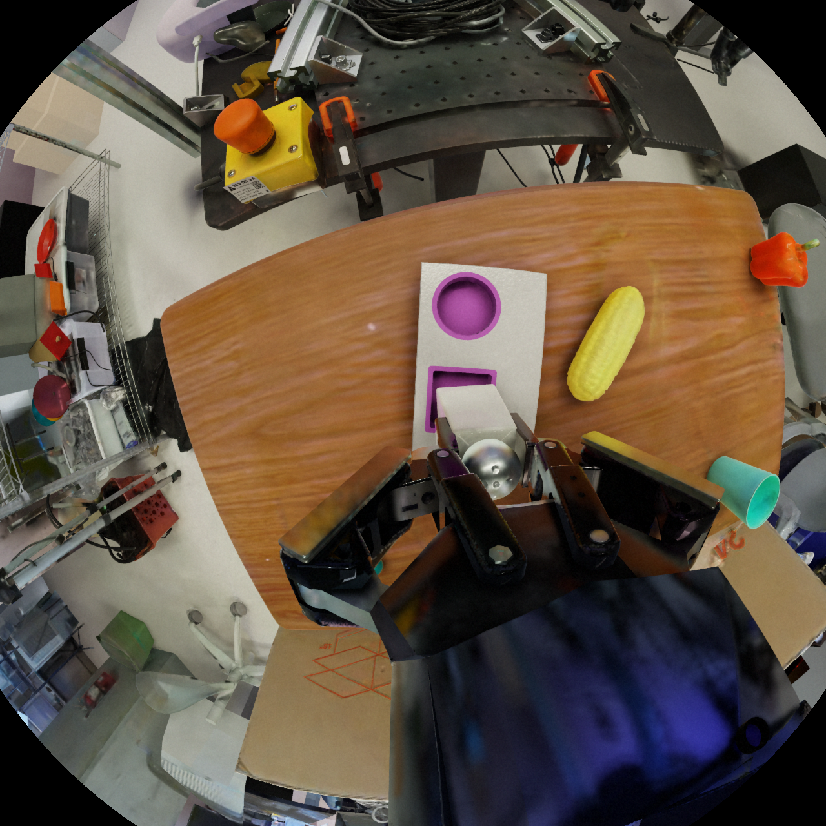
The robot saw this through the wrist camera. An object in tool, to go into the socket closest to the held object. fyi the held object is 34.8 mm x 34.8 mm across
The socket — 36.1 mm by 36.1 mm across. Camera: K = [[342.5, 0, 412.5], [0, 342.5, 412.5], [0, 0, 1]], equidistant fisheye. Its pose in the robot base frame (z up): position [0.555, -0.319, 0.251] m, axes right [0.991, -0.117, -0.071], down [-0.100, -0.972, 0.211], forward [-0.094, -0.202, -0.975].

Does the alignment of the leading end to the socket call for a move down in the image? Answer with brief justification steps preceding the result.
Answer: Leading end at x=466, y=413, socket at x=460, y=401
Gap along the axis ≈ 7.6 mm
Pushed straight in, it lands at x=465, y=410
Its miss has a component of 9.0 px down in the image
Scale that way ≈ 1.59 px/mm
Offset = 9.0 / 1.59 = 5.7 mm
Final answer: no
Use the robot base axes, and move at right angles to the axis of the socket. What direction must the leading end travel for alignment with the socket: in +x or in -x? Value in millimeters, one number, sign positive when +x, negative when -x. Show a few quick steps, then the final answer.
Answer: Move right ≈ -3.1 mm, along [0.99, -0.12, 0.00]
Move down in the image ≈ -5.7 mm, along [-0.12, -0.99, 0.00]
x: -3.1 × 0.99 + -5.7 × -0.12 = -2.4 mm
Final answer: -2.4
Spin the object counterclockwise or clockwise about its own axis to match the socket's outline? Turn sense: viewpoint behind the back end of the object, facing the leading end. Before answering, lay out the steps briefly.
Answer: Across its leading end, its midline runs from x=437, y=415 to x=494, y=411
Matched to the socket, that would run from x=437, y=412 to x=494, y=414
So it's rolled about 7° counterclockwise
Final answer: clockwise
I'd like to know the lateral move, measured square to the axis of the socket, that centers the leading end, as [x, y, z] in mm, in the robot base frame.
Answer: [-2.4, 6.0, 0.0]
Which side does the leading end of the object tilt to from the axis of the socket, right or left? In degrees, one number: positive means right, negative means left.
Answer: -5
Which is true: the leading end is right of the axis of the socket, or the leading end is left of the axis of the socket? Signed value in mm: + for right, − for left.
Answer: 3.1
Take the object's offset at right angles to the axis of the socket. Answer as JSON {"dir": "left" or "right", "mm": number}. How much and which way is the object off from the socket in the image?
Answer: {"dir": "right", "mm": 3.1}
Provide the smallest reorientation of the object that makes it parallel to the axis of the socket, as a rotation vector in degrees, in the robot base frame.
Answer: [-9, -4, 0]
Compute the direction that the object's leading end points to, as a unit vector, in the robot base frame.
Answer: [-0.06, 0.16, -0.99]
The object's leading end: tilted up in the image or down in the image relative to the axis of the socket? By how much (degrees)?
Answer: up, 9 deg
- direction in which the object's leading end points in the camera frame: [-0.01, -0.36, 0.93]
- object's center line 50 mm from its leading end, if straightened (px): x=475, y=436
